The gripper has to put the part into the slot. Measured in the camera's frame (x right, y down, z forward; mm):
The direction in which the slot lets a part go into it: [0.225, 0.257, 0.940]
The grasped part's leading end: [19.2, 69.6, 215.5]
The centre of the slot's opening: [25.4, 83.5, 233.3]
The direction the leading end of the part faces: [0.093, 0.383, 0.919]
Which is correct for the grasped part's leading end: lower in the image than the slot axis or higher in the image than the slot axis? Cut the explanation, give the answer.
higher
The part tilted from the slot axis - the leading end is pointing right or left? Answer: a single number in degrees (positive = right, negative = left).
-8
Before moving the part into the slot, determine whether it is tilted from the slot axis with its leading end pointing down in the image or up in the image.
down
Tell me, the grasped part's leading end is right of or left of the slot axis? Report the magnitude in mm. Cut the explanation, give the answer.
left, 1.4 mm
